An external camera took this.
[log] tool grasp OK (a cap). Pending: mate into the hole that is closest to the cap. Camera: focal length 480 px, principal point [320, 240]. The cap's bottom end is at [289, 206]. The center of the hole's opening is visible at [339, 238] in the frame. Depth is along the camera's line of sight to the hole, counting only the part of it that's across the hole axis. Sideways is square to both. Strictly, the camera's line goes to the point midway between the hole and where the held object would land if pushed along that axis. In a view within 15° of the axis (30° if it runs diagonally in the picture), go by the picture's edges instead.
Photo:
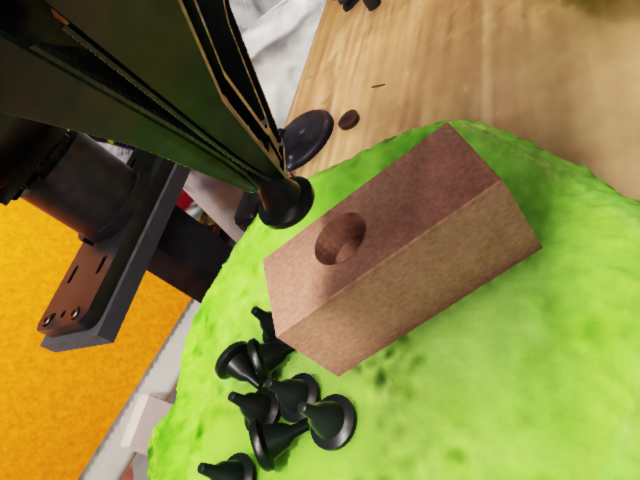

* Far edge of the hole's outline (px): [325, 225]
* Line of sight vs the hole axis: 51°
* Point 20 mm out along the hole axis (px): [296, 197]
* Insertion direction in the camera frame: [0.59, 0.54, 0.60]
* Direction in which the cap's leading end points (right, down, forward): [0.47, 0.55, 0.69]
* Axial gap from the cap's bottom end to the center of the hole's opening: 20.7 mm
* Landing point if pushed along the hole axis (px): [335, 248]
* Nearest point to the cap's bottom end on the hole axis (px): [294, 195]
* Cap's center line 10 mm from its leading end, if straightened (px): [264, 183]

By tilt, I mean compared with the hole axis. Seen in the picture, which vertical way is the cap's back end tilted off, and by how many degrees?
Up, 6°

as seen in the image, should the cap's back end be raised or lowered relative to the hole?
it should be lowered.

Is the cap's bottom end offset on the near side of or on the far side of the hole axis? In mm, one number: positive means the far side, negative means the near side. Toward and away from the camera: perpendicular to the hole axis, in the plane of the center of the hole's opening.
-2.1

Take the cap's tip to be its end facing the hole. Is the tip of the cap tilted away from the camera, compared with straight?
Yes

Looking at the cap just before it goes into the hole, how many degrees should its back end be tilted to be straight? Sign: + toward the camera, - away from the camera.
-7°

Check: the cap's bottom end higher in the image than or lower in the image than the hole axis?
Lower

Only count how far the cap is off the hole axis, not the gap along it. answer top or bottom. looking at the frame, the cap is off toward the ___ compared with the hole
bottom
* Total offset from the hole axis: 3.6 mm
